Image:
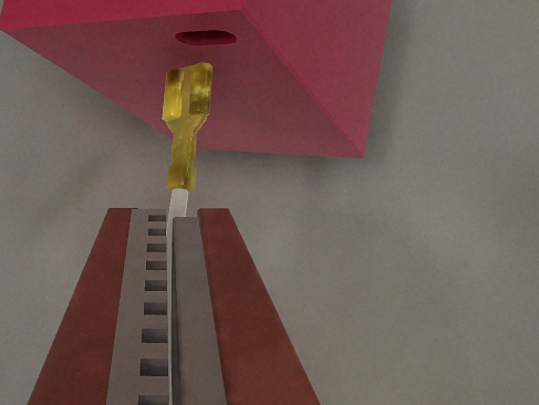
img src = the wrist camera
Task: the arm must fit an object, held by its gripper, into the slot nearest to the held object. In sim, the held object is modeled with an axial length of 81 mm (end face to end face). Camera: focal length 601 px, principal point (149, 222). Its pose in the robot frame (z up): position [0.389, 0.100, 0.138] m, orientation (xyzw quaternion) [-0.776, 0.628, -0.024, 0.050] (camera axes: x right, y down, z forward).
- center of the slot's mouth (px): (205, 38)
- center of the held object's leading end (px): (189, 65)
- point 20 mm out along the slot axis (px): (173, 186)
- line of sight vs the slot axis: 66°
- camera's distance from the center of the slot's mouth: 8.2 cm
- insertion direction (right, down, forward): [0.21, -0.97, 0.10]
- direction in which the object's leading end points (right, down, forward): [0.05, -0.97, 0.24]
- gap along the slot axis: 2 mm
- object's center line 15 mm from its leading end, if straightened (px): (167, 168)
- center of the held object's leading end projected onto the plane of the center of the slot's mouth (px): (191, 55)
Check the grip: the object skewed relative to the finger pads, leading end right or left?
right
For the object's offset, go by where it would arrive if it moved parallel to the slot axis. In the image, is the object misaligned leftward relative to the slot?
Yes
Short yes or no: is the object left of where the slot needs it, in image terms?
Yes
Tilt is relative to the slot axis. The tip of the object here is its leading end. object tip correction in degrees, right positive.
9
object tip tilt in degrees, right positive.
-9
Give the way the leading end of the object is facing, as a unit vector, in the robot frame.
[0.98, 0.17, -0.14]
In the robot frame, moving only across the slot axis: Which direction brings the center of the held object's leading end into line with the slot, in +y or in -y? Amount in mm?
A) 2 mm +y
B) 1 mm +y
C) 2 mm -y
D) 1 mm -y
C
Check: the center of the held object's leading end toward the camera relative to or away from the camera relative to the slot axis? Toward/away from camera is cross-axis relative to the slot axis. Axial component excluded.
away
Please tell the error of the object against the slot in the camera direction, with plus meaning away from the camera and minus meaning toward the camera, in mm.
+7 mm
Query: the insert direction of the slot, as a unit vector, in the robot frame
[1.00, 0.00, 0.00]
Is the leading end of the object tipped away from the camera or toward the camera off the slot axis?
away
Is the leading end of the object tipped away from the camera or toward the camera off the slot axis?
away
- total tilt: 13°
